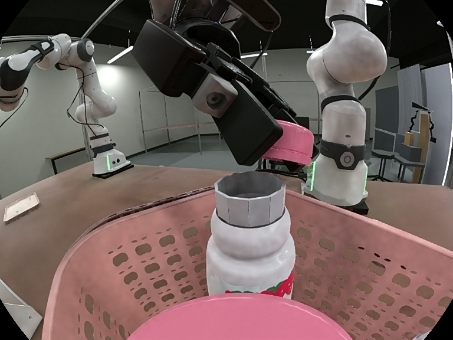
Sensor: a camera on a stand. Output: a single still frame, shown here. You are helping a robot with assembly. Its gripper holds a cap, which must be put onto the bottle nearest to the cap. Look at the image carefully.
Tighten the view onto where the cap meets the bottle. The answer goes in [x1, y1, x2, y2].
[180, 90, 350, 260]
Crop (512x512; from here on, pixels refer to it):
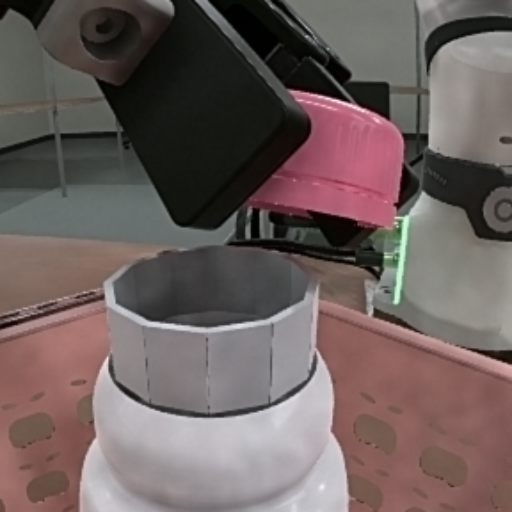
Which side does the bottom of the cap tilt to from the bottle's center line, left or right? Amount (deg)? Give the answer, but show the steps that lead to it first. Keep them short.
Bottom at (277, 208)
10 mm back along its center line: (286, 151)
If it were straight, that would be at (276, 150)
The difference has a component of 11.0 px right
At about 5.85 px/mm, that's 11.0 / 5.85 = 1.9 mm
Its upper end leans asin(1.9 / 10) = 11° that way, so its bottom points left
So: left, 11°
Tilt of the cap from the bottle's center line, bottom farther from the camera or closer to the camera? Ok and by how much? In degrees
closer, 17°
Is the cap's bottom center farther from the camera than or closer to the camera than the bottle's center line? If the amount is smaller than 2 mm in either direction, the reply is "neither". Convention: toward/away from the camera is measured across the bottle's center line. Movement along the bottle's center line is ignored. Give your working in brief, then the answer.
Bottom at (277, 208), bottle at (210, 280)
Gap along the axis ≈ 8.6 mm
Pushed straight on, it lands at (277, 256)
Its miss has a component of 23.6 px farther from the camera
Scale that way ≈ 2.19 px/mm
Offset = 23.6 / 2.19 = 10.8 mm
So: farther
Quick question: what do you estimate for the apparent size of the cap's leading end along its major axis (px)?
235 px
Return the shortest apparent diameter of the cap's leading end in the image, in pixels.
9 px
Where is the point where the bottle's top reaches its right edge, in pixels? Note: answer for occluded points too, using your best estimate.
(319, 279)
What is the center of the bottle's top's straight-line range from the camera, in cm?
8.6 cm
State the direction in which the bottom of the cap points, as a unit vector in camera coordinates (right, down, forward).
[-0.17, 0.98, 0.07]
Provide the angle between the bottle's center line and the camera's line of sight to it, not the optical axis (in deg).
67°
